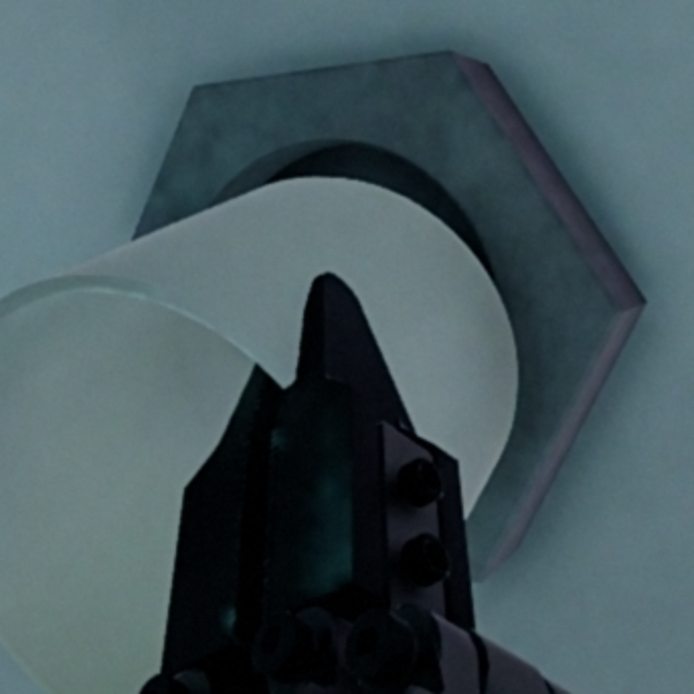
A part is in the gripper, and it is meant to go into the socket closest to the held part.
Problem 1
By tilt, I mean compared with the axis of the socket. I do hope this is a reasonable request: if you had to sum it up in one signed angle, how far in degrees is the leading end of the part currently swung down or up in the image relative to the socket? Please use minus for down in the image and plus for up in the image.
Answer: +14°

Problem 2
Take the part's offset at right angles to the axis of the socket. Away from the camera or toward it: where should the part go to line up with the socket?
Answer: Away from it

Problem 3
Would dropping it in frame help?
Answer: No

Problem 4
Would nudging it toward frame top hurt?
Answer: No

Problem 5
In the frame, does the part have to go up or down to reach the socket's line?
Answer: It has to go up in the frame.
